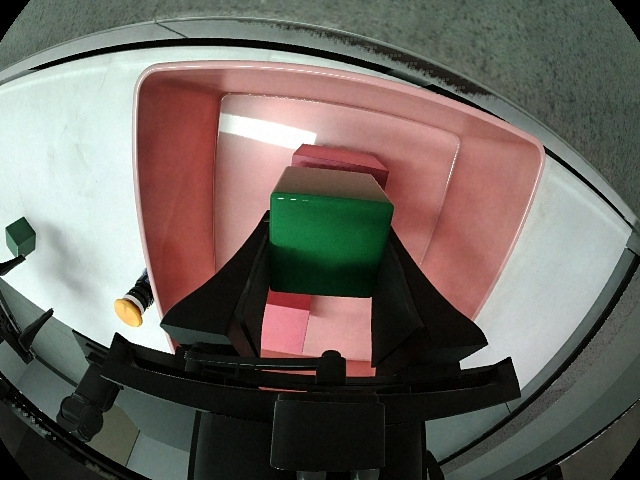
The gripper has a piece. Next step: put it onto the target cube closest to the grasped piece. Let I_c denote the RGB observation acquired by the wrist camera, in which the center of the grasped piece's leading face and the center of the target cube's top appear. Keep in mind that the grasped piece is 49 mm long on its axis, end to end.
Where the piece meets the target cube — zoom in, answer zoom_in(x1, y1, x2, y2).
zoom_in(210, 90, 420, 300)
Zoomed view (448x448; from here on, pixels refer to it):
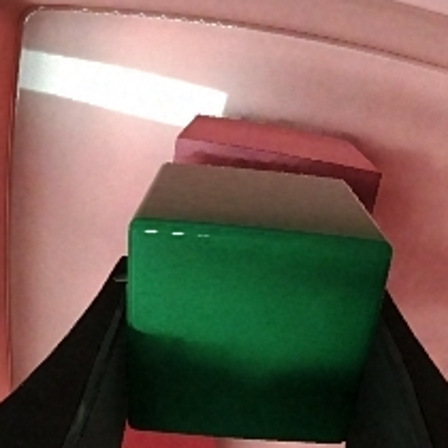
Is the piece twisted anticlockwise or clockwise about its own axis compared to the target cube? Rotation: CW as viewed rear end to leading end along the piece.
anticlockwise
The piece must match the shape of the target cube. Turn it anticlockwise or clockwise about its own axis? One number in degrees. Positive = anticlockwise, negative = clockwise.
-4
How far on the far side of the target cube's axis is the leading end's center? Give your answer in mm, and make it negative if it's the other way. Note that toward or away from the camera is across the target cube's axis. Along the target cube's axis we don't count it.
-3
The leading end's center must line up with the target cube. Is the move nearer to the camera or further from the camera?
further
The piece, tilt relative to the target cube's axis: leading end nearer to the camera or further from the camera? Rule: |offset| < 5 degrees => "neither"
neither
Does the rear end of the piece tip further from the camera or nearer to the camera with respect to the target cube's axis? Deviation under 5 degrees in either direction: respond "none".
none
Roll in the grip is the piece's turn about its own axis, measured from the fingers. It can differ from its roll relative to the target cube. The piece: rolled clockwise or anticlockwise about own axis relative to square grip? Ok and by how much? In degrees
0 degrees
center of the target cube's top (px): [262, 250]
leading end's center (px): [245, 254]
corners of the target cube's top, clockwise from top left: [175, 135], [383, 172], [336, 351], [152, 323]
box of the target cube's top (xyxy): [152, 135, 383, 351]
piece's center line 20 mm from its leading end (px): [247, 285]
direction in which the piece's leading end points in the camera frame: [0.00, -0.48, 0.88]
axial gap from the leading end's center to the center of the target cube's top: 12 mm
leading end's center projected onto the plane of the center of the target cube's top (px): [245, 240]
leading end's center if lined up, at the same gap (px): [263, 264]
